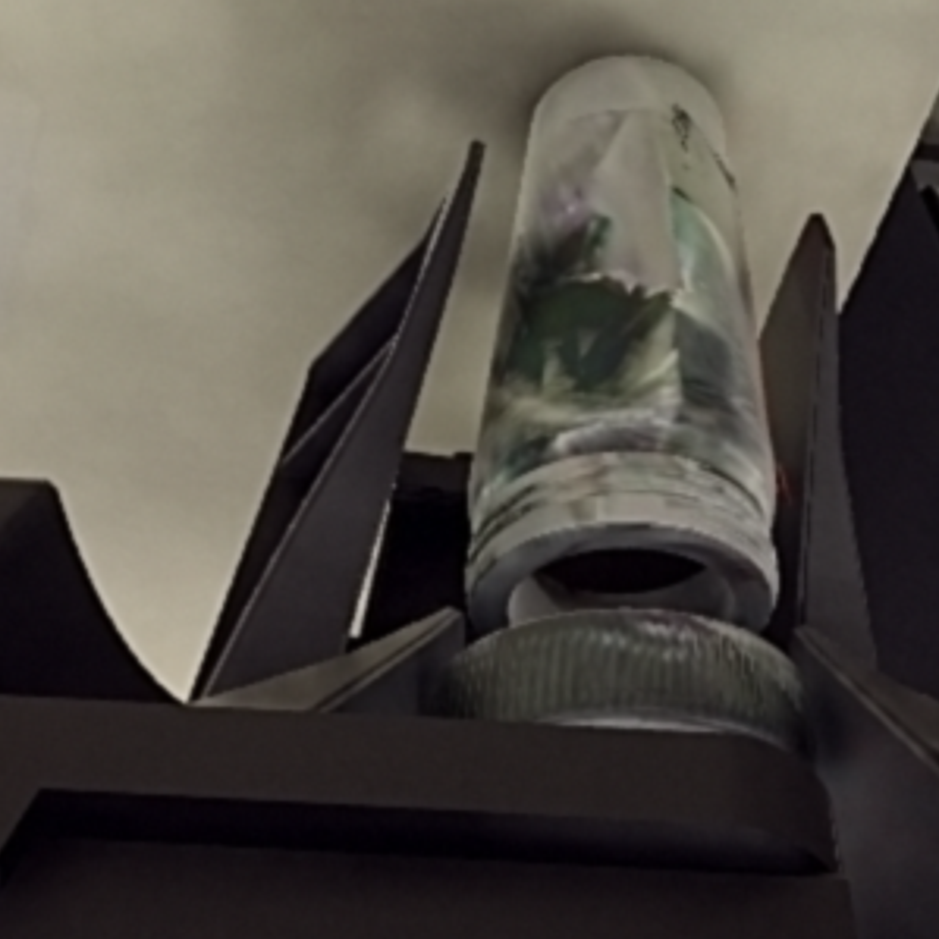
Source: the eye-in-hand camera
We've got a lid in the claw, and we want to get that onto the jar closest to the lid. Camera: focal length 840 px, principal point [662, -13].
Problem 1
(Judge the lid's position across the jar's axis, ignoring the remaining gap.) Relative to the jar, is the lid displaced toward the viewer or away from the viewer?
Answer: Away from the viewer

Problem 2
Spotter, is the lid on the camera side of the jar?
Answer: No

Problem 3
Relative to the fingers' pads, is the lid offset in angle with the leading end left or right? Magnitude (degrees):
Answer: Hard to tell from this view: somewhere between 10° left and 30° right. I'd look again from closer, or from another side.

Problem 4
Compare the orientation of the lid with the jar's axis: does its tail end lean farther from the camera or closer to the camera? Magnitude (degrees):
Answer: 1° farther

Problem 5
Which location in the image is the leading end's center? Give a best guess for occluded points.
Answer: [620, 702]

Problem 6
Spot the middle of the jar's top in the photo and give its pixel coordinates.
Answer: [621, 611]

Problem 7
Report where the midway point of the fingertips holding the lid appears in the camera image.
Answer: [619, 643]

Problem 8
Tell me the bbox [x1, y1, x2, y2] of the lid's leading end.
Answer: [430, 605, 806, 779]

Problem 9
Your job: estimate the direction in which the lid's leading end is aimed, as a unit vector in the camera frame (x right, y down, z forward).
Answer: [-0.02, -0.49, 0.87]

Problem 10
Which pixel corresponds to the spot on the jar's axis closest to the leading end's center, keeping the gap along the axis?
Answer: [621, 680]

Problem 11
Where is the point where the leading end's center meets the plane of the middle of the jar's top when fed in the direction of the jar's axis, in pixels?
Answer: [621, 633]
